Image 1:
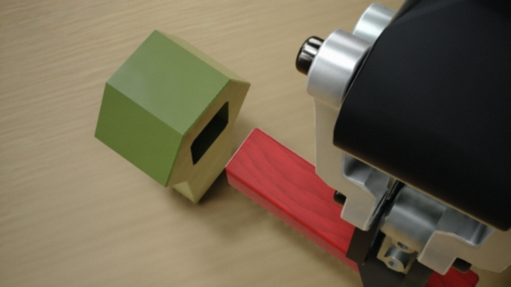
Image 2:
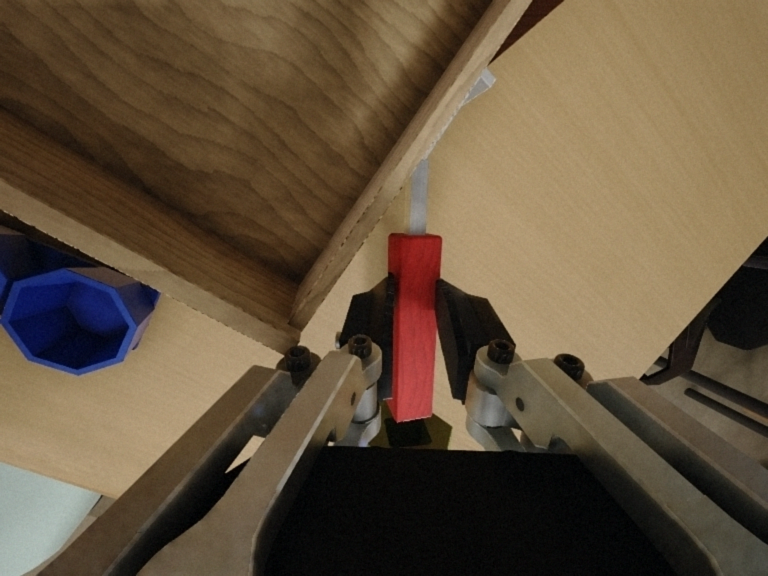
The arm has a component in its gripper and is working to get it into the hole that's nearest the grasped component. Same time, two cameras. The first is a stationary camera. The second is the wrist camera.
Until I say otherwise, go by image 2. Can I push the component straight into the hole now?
No. Turn the component 6° clockwise, as seen from its tail end. Then guide it straight in.
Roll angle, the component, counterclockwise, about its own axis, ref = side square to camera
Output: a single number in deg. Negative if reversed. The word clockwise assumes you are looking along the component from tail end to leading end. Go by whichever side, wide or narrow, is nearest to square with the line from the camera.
21
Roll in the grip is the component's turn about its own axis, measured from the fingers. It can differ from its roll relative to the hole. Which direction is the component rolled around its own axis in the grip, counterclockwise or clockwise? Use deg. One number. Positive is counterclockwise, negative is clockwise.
17
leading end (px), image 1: (239, 153)
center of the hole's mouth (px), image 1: (210, 133)
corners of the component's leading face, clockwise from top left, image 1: (255, 124), (255, 140), (225, 181), (222, 169)
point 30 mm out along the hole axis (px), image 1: (284, 184)
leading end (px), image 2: (408, 409)
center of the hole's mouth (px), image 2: (406, 430)
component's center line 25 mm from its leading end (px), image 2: (409, 361)
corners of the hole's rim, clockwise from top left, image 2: (383, 418), (421, 414), (433, 444), (390, 448)
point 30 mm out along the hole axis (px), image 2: (409, 375)
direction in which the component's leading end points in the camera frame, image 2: [-0.01, 0.97, 0.25]
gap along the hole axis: 12.1 mm
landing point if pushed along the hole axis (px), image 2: (407, 430)
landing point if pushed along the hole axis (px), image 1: (210, 133)
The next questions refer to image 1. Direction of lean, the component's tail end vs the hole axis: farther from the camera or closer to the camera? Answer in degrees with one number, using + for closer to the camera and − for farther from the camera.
-1
